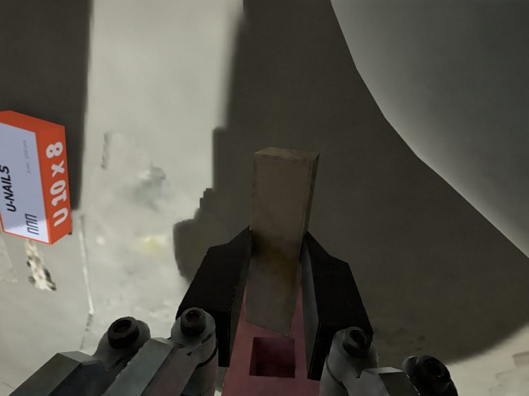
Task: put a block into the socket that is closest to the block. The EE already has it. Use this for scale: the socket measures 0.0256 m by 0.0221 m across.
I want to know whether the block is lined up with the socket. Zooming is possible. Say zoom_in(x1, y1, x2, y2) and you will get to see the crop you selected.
zoom_in(90, 86, 400, 396)
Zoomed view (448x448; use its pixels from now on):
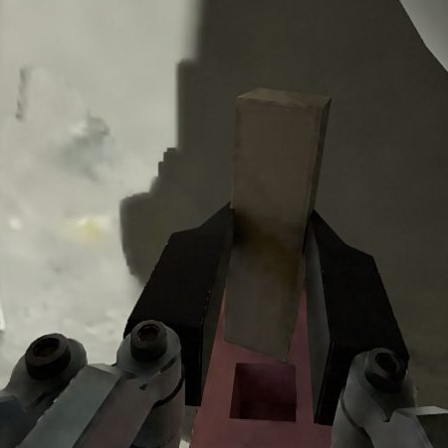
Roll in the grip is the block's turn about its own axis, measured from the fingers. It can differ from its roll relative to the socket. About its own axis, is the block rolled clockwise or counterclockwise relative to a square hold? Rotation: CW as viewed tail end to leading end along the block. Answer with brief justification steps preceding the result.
Across its leading end, its midline runs from (231, 321) to (292, 340)
Square in the fingers, that would run from (229, 327) to (292, 334)
So it's rolled about 13° clockwise
So: Clockwise
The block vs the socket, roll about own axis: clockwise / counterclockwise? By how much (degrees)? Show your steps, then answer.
Across its leading end, its midline runs from (231, 321) to (292, 340)
Matched to the socket, that would run from (229, 327) to (292, 334)
So it's rolled about 14° clockwise
So: Clockwise, 14 degrees
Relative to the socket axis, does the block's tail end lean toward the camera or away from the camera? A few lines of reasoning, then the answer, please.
Leading end at (261, 330)
50 mm back along its center line: (274, 206)
If it were straight, that would be at (253, 216)
The difference has a component of 10.9 px away from the camera
At about 1.94 px/mm, that's 10.9 / 1.94 = 5.6 mm
Its tail end leans asin(5.6 / 50) = 6° that way, so its leading end points toward the camera
So: Away
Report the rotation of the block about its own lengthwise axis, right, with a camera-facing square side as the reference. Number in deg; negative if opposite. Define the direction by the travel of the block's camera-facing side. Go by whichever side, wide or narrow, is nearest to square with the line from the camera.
-12
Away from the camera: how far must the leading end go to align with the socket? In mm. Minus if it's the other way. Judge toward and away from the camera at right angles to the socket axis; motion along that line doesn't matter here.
-0.1
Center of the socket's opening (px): (264, 390)
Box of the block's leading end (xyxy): [221, 304, 297, 362]
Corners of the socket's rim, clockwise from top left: (235, 362), (295, 364), (297, 422), (229, 418)
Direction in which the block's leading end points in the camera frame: [-0.08, 0.93, 0.35]
